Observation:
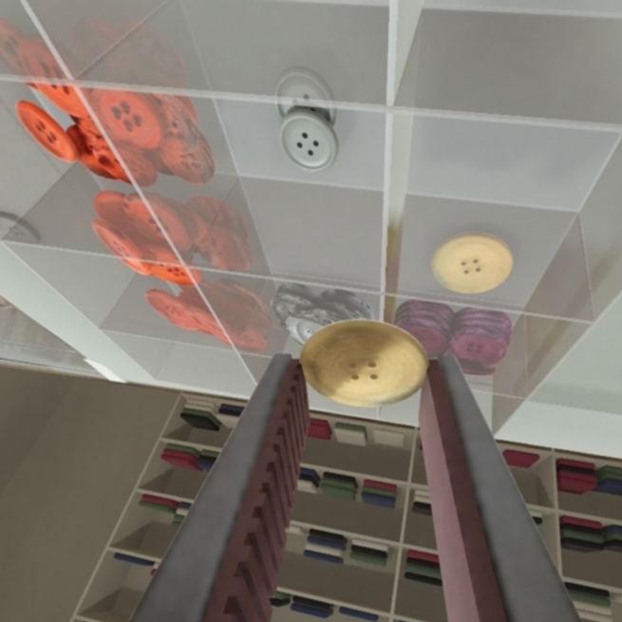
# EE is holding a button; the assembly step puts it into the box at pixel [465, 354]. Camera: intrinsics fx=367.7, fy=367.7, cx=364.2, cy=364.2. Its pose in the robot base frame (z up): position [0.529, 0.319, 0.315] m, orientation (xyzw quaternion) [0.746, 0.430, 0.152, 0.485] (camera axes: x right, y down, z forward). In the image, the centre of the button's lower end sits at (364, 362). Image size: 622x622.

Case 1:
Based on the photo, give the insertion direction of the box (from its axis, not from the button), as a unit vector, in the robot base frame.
[0.00, 0.00, -1.00]

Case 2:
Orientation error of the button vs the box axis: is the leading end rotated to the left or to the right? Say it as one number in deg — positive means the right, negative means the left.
-8

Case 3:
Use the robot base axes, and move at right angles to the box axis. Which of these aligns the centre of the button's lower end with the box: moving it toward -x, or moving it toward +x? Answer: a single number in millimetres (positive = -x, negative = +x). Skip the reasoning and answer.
-39.1

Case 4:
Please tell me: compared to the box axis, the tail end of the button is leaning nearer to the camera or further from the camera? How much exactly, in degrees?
Nearer, 9°

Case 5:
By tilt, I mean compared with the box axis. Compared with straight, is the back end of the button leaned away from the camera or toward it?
Toward the camera

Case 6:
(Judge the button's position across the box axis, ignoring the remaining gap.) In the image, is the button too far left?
Yes

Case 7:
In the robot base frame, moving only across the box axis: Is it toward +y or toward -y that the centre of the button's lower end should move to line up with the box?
+y

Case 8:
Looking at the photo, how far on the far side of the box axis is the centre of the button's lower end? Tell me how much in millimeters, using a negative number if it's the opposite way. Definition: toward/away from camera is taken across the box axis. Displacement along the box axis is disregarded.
-29.3

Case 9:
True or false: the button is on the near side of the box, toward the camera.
True

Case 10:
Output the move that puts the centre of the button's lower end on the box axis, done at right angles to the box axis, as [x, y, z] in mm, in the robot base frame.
[39.1, 6.9, 0.0]
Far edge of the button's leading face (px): (367, 398)
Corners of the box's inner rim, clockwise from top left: (384, 294), (592, 323), (526, 398), (380, 374)
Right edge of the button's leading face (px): (427, 364)
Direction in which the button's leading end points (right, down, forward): [0.07, -0.77, 0.63]
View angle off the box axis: 57°
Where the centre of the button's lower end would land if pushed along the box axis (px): (381, 284)
